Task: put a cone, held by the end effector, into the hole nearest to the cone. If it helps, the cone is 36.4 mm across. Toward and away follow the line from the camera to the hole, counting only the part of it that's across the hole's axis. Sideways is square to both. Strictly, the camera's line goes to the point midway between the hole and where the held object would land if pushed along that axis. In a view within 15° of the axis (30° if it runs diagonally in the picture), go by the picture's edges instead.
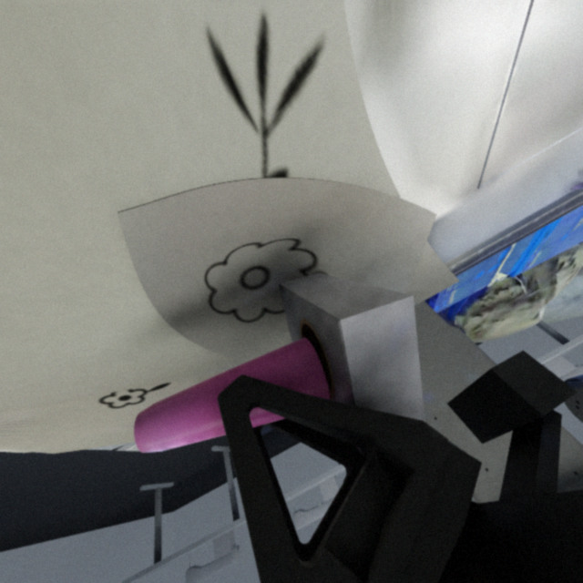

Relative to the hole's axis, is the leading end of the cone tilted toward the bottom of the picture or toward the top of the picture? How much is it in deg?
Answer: down, 1.3°
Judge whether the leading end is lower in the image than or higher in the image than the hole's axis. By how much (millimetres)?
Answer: lower, 6.4 mm
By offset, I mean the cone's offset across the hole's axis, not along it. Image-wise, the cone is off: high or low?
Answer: Low
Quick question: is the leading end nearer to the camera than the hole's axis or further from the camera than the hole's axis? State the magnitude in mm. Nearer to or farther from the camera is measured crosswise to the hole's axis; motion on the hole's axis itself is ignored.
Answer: Hard to tell from this view: somewhere between 8.0 mm nearer and 2.0 mm further. A closer look or another angle would help.
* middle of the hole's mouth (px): (315,357)
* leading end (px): (314,370)
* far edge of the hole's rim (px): (308,360)
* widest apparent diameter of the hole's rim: 74 px
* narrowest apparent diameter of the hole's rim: 17 px
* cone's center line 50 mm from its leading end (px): (220,404)
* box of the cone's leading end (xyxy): [302, 337, 330, 406]
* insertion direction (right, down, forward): [0.93, -0.27, 0.24]
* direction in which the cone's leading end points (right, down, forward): [0.94, -0.25, 0.23]
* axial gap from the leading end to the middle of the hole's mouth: 2.9 mm
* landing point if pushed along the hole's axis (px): (319,368)
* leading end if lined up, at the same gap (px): (310,359)
